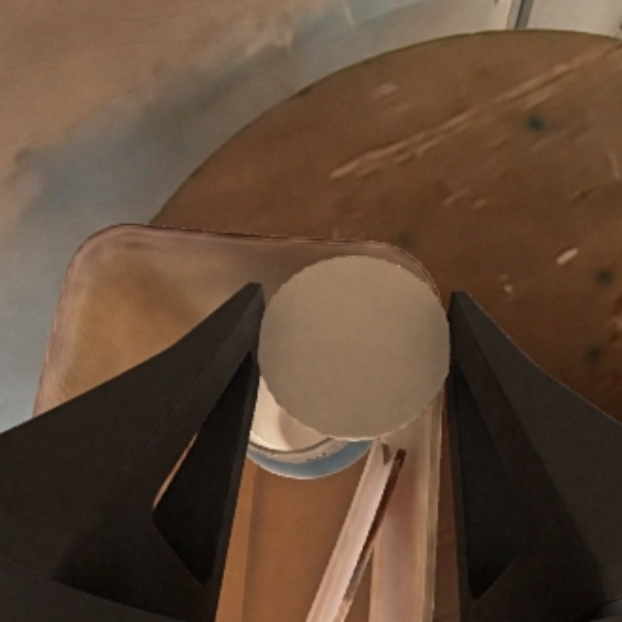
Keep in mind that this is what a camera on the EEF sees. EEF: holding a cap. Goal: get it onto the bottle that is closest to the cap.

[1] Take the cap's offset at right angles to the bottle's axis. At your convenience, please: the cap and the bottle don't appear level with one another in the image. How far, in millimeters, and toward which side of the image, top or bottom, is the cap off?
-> Toward the top, 7 mm
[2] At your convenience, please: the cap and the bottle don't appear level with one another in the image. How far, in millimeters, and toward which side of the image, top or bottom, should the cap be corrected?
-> Toward the bottom, 7 mm
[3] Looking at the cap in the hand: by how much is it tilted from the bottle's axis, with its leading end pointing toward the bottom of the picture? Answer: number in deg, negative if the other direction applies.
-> 1
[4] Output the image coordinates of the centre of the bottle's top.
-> (284, 384)
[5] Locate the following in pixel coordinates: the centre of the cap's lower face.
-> (354, 355)
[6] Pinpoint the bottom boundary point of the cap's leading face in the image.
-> (354, 441)
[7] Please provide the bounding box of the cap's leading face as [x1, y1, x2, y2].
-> [265, 275, 442, 441]
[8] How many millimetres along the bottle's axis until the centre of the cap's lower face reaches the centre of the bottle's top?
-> Unclear from nearly end-on: roughly 0 to 9 mm. A side view would settle it.
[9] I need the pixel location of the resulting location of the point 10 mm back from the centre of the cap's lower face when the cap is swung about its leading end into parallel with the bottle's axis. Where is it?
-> (353, 347)
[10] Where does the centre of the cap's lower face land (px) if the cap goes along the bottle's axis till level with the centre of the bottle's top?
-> (354, 356)
